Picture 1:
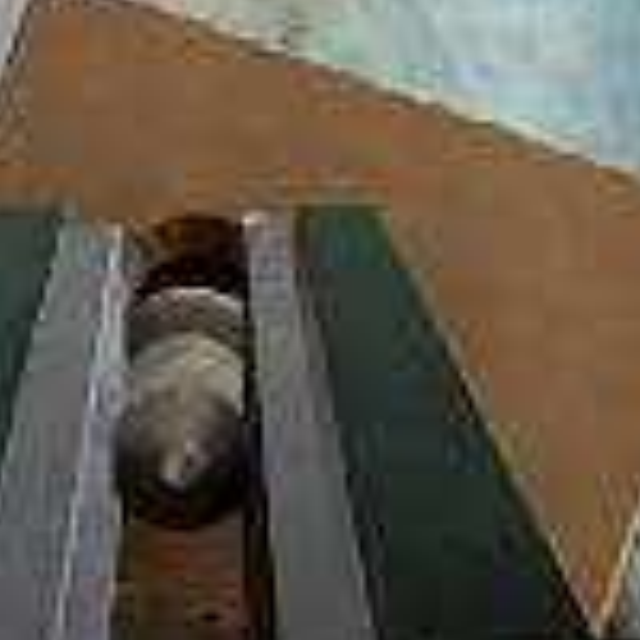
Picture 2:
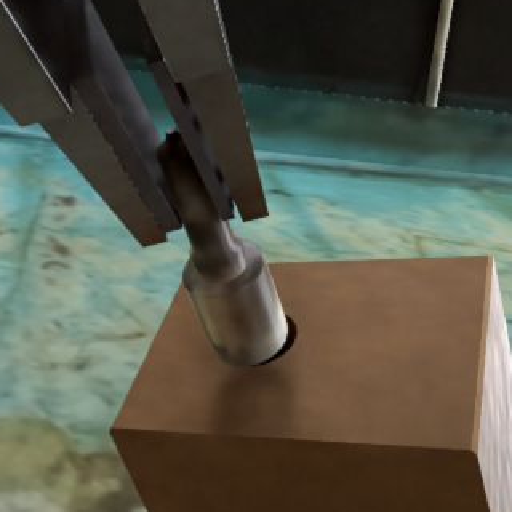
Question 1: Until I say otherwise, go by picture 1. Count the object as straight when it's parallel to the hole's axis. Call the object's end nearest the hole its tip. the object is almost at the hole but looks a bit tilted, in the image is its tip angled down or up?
its tip is angled up.
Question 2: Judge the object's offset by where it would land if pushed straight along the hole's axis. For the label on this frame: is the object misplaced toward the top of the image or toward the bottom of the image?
Bottom
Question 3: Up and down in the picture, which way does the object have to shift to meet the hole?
Up
